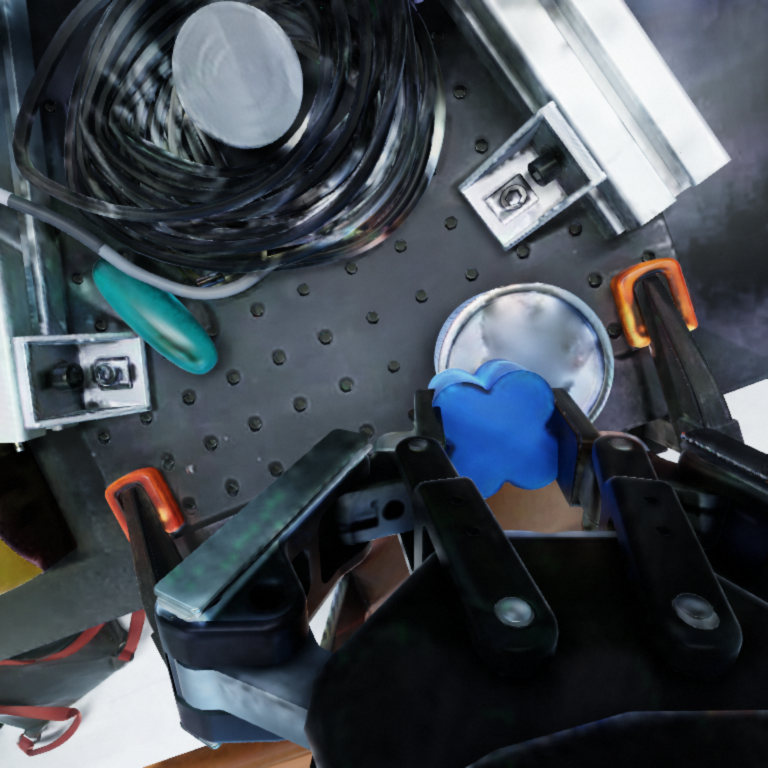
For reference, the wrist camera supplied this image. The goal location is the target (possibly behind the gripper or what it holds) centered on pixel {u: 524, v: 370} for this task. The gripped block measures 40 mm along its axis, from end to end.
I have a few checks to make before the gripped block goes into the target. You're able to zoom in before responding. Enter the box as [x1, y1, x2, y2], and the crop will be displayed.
[250, 160, 640, 550]
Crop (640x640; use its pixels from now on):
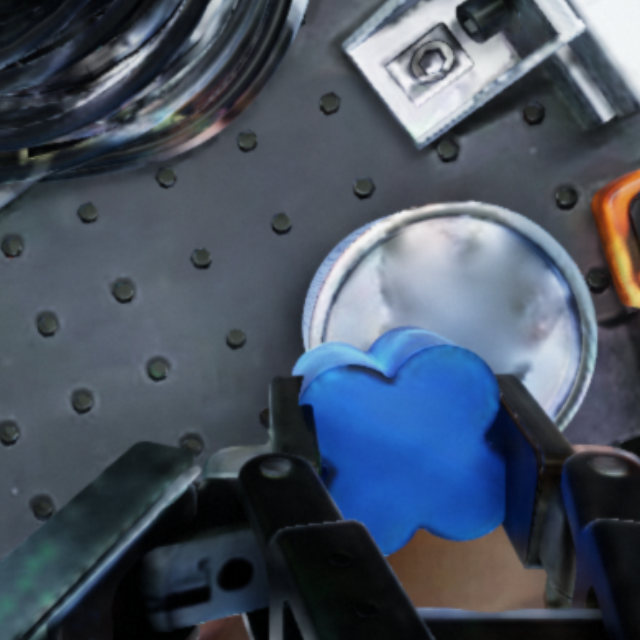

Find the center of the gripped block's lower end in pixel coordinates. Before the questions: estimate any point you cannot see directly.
(377, 412)

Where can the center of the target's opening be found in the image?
(450, 345)

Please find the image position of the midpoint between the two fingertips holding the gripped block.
(390, 415)

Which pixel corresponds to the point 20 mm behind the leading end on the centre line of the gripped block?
(390, 431)

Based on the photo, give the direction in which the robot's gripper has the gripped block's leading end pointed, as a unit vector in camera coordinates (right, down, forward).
[0.05, -0.14, 0.99]

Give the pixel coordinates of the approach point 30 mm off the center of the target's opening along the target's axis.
(484, 363)

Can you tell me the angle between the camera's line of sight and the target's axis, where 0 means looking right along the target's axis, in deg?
13.8

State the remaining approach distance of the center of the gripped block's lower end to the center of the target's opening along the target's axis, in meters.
Can't tell exactly from nearly end-on: probably 0.0000 to 0.0110 m. A side view would help.

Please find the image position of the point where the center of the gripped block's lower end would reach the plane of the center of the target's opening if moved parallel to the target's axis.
(376, 411)

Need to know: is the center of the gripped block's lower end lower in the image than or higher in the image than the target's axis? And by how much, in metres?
0.0154 m lower

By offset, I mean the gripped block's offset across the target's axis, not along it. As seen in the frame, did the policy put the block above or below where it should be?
Below

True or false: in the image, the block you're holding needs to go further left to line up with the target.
False
